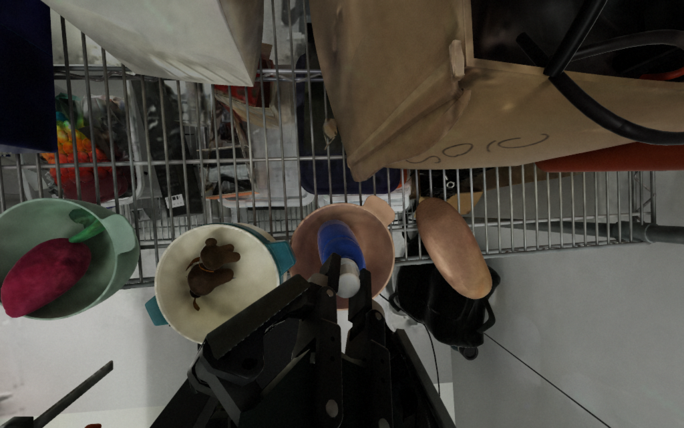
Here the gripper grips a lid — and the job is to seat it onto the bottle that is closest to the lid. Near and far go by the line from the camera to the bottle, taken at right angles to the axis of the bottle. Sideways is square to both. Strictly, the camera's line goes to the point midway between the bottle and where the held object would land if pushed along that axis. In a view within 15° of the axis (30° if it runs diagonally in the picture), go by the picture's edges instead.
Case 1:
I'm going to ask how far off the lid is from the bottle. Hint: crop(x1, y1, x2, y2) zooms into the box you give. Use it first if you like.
crop(300, 230, 400, 330)
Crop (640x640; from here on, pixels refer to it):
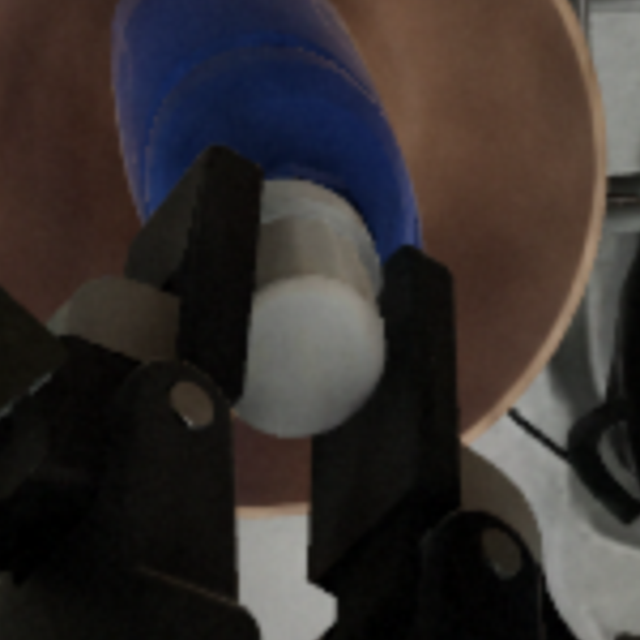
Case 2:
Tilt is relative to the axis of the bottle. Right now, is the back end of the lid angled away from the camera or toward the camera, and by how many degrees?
Away from the camera, 8 degrees
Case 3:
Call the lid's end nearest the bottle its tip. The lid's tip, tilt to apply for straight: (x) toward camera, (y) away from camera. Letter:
y
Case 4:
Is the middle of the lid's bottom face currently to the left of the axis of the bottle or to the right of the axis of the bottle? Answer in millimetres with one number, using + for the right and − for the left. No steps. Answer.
-3.8
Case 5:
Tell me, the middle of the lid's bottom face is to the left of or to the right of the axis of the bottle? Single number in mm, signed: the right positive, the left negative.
-3.8
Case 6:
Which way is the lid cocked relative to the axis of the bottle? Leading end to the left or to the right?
right
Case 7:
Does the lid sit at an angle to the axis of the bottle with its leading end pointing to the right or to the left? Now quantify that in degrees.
4° right
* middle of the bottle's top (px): [303, 250]
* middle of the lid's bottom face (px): [279, 269]
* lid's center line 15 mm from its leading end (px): [293, 322]
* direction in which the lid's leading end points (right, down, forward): [-0.11, -0.17, 0.98]
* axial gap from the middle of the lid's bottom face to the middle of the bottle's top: 4.5 mm
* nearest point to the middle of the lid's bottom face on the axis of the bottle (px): [308, 260]
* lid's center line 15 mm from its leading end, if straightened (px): [293, 303]
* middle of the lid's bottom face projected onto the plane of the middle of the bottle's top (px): [275, 259]
